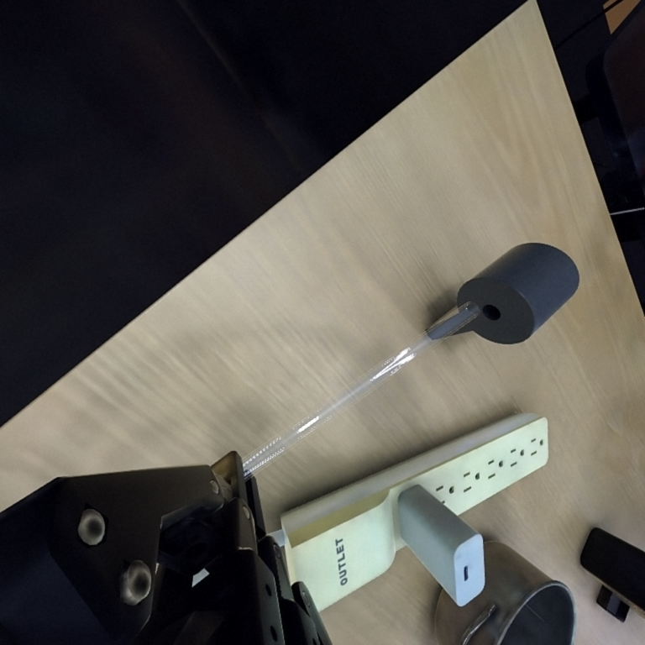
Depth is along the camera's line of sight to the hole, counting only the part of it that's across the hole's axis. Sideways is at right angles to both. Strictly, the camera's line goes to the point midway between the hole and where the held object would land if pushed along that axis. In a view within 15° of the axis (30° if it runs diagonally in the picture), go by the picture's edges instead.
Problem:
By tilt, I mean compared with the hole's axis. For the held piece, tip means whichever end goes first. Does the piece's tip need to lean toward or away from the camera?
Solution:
It needs to lean away from the camera.
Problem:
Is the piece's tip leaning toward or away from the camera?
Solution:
It's leaning toward the camera.
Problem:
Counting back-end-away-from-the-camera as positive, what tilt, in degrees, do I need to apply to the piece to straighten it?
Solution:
-6 degrees
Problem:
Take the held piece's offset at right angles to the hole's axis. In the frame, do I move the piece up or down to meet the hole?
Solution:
down
